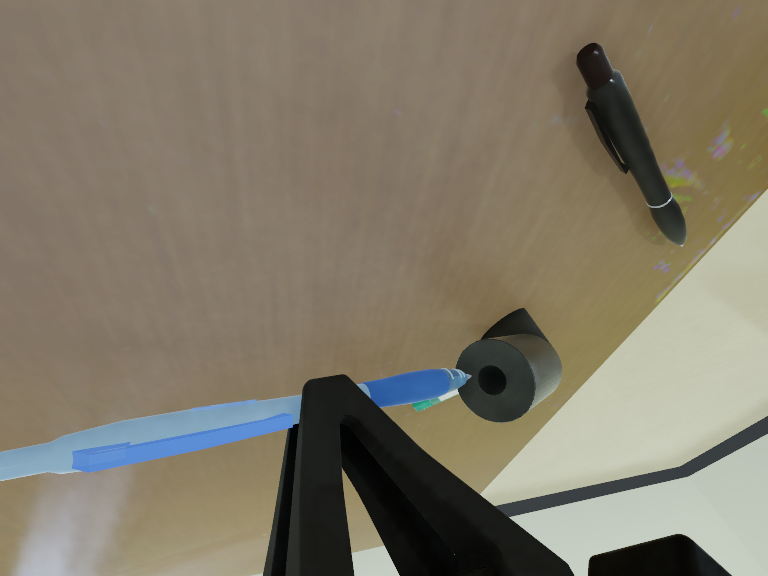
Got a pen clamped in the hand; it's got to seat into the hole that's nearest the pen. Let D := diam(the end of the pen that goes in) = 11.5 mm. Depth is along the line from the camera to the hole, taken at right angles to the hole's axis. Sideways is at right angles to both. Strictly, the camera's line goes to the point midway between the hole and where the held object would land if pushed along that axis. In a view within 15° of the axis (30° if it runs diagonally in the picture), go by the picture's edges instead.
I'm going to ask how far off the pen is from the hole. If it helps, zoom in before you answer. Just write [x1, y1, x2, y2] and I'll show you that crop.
[420, 300, 550, 430]
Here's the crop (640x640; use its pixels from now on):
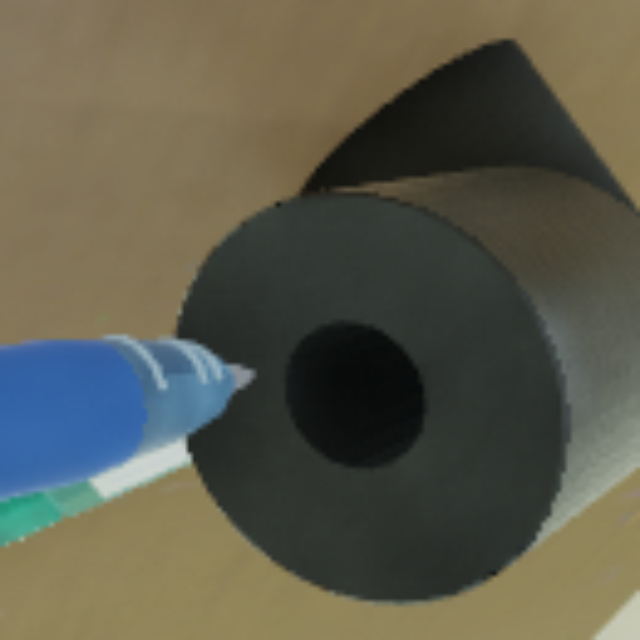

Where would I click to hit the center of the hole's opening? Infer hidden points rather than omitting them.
(353, 394)

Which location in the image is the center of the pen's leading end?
(250, 374)

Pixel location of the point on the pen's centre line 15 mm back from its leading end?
(133, 396)

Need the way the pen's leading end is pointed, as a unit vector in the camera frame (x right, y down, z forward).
[0.81, 0.03, 0.59]

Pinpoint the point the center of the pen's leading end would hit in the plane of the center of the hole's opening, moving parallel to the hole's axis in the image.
(292, 360)

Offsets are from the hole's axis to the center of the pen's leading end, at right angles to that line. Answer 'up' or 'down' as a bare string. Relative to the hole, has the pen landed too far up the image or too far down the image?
up

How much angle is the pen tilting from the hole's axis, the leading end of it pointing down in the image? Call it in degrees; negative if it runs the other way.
+5

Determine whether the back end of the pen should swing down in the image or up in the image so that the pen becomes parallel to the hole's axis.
down

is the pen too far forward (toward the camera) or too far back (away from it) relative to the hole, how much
too far back, 4 mm

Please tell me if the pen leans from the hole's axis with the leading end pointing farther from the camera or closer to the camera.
closer

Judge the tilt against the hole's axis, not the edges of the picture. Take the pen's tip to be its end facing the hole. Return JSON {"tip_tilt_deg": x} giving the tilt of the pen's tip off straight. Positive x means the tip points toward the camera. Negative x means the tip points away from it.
{"tip_tilt_deg": 15}

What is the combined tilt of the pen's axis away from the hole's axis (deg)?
16

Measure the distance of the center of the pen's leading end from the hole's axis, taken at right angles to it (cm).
0.6
